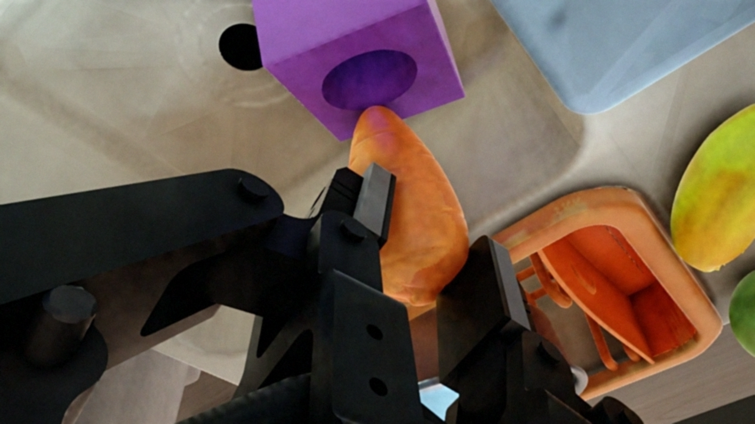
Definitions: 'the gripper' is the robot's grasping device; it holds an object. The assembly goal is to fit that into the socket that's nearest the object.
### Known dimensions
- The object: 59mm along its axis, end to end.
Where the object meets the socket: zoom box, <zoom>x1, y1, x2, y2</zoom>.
<zoom>130, 20, 510, 400</zoom>
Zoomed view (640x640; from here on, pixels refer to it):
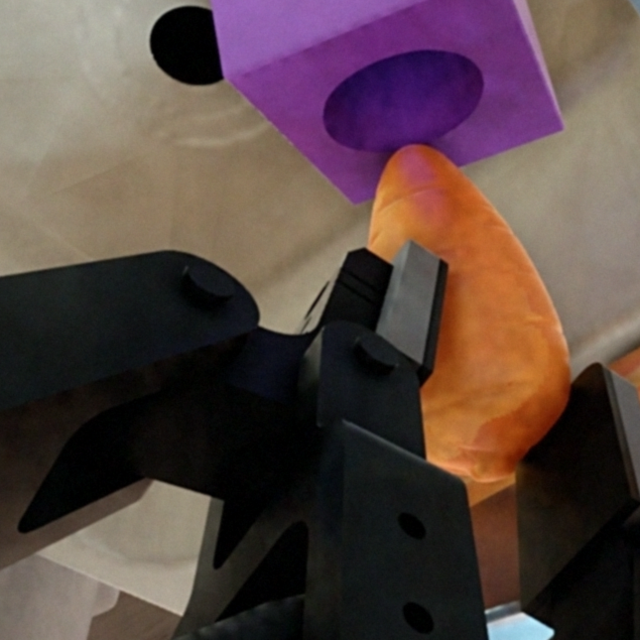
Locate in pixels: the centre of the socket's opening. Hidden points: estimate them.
[404, 105]
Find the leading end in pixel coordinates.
[413, 150]
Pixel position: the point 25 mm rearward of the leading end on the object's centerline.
[446, 278]
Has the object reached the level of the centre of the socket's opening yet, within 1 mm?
yes
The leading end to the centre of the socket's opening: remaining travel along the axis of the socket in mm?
0.3 mm
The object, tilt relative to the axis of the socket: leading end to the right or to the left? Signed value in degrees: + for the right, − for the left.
-1
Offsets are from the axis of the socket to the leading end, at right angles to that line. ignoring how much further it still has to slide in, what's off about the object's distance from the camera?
it's too far
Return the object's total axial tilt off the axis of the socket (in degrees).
1°
